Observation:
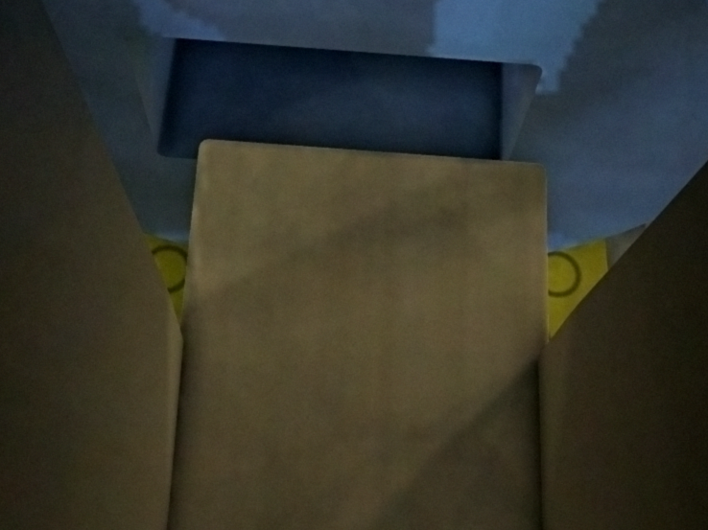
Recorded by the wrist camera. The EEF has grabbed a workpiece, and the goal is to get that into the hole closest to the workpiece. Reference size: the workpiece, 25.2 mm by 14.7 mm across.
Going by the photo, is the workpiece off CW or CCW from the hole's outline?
It's off 3° CW.

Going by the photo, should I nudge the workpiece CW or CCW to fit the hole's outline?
Nudge it 3° CCW.

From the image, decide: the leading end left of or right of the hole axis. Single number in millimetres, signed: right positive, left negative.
+3

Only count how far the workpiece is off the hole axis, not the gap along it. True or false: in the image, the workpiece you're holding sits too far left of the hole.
False

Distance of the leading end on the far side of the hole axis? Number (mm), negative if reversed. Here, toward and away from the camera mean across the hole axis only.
-1

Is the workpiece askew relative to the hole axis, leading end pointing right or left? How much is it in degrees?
Left, 1°

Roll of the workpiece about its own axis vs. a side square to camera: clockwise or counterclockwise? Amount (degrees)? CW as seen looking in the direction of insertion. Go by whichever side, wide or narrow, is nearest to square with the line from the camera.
Clockwise, 4°

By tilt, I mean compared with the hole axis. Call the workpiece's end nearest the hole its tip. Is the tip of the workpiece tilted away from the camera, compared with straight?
No

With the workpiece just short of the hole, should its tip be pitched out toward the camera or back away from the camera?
Back away from the camera

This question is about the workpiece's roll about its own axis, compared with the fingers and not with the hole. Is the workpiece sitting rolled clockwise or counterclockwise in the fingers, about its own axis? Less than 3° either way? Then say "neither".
neither

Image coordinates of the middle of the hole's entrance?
[331, 115]

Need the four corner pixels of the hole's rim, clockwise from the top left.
[123, 33], [544, 65], [500, 181], [158, 156]

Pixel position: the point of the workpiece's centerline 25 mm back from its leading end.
[350, 516]

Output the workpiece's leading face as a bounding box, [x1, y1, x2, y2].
[199, 135, 548, 220]

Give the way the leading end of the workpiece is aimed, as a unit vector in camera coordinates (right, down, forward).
[0.05, -0.94, 0.34]

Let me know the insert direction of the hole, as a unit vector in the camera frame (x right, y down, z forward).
[0.06, -0.90, 0.43]

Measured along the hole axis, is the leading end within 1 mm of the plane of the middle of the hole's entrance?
No

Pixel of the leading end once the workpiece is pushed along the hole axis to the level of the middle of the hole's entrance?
[370, 114]

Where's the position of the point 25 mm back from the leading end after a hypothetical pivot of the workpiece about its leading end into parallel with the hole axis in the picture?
[345, 512]
